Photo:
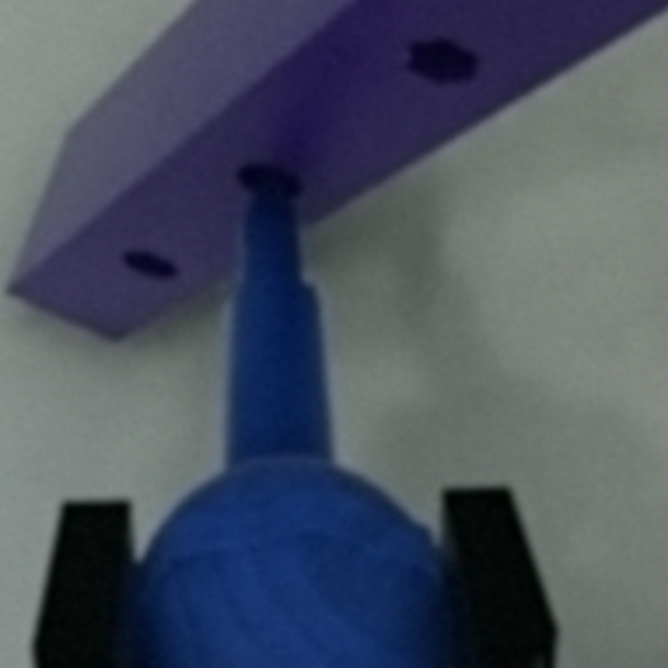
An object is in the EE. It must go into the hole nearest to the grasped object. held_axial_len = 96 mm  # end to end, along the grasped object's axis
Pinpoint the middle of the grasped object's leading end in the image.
[269, 192]
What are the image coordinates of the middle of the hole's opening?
[269, 182]
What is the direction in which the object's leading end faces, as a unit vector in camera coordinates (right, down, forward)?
[-0.02, -0.52, 0.85]
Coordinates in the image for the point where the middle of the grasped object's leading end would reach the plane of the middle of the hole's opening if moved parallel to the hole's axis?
[270, 187]
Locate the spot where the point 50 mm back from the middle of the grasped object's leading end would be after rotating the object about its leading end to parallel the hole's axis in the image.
[183, 500]
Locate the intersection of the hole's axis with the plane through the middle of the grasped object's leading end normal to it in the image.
[268, 186]
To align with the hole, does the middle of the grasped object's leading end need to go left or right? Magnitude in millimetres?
Left, 0.4 mm
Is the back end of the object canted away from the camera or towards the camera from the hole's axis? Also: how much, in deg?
Towards, 28°
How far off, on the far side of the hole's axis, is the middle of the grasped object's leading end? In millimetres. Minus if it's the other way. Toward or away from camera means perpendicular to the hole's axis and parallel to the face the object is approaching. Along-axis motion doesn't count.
1.5
